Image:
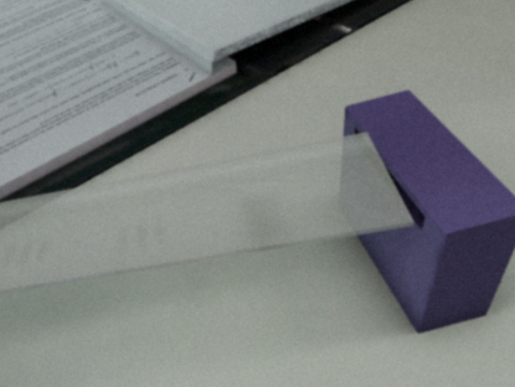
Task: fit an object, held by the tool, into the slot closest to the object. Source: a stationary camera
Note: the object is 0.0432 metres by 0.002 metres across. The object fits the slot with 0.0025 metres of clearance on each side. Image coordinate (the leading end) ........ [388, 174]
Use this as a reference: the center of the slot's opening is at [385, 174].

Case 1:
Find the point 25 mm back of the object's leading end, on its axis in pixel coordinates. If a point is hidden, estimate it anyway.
[311, 188]

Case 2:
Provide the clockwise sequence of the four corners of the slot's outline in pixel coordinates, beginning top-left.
[355, 127], [425, 217], [421, 231], [353, 140]

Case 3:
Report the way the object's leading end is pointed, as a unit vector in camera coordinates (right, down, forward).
[0.97, -0.20, -0.15]

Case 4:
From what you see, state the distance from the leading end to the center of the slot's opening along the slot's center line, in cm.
0.62

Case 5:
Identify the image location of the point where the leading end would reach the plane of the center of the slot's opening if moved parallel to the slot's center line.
[406, 169]

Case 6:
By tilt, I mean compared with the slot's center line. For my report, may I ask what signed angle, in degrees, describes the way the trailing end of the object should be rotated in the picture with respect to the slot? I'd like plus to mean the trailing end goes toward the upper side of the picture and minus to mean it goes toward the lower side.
-5°

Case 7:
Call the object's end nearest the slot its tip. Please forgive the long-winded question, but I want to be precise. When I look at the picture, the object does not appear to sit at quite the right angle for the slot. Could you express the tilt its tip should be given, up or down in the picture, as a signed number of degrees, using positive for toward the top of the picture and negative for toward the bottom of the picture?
+5°

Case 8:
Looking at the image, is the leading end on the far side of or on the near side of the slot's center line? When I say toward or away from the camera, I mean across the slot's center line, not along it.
near side

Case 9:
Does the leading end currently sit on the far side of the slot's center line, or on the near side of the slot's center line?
near side

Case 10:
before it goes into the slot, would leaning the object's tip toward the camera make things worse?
yes

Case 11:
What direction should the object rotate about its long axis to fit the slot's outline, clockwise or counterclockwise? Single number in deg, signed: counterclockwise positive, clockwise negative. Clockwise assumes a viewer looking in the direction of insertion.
-2

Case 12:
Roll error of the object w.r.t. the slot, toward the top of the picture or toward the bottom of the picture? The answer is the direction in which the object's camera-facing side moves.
up
